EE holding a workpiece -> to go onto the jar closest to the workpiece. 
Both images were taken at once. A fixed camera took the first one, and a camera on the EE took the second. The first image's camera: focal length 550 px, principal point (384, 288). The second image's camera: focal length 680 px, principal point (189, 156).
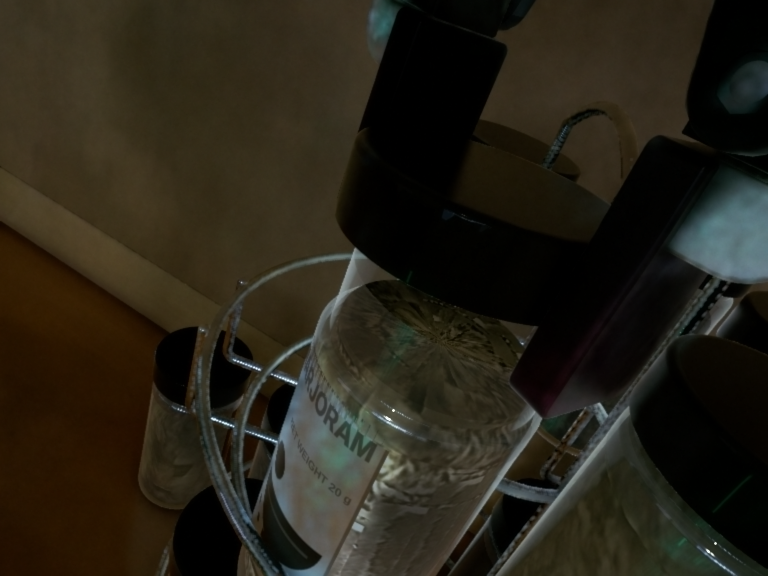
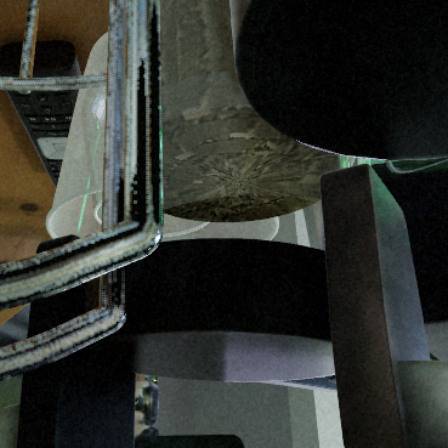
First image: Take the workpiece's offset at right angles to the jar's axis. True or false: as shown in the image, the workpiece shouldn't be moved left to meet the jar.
True

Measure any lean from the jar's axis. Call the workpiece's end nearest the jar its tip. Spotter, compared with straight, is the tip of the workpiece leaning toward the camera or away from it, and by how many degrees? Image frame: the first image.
Toward the camera, 2.2°

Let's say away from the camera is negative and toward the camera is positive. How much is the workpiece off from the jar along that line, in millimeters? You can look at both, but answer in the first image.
-1.6 mm

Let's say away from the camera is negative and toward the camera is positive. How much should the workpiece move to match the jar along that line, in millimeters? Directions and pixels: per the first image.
+1.6 mm

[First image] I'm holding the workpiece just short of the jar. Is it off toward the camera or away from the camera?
It's off away from the camera.

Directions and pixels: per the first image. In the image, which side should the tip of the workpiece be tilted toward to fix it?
Left

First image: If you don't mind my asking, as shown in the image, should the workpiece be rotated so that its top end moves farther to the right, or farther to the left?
Its top end should move 2.9° farther to the right.

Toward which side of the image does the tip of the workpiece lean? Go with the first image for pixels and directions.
Right
